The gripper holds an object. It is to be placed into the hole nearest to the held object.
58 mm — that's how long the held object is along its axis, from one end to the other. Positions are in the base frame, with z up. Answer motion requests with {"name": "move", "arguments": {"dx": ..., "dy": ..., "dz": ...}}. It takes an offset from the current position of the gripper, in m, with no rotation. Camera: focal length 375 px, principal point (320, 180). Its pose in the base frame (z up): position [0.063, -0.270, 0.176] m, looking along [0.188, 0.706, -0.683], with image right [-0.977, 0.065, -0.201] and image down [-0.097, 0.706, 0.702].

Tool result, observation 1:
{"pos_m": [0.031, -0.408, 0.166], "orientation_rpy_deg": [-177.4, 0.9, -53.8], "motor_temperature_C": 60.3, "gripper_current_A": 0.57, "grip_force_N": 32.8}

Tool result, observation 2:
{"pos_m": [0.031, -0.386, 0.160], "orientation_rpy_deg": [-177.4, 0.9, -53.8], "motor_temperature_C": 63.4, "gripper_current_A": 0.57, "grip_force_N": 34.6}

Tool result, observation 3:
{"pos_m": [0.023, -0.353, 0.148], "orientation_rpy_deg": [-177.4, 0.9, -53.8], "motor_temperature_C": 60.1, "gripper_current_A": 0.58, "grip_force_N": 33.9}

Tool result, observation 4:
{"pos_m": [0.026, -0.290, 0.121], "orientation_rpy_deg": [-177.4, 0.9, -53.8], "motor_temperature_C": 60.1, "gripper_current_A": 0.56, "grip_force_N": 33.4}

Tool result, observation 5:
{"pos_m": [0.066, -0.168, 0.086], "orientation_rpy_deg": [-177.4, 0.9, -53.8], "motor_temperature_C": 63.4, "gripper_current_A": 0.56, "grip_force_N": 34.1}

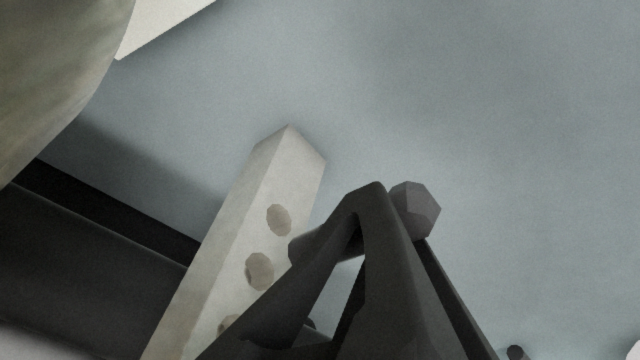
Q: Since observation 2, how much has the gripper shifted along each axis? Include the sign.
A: [0.035, 0.218, -0.074]
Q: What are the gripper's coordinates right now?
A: [0.066, -0.168, 0.086]
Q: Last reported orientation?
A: [-177.4, 0.9, -53.8]
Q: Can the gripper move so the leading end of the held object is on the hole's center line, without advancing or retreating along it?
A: {"name": "move", "arguments": {"dx": -0.002, "dy": 0.003, "dz": -0.003}}
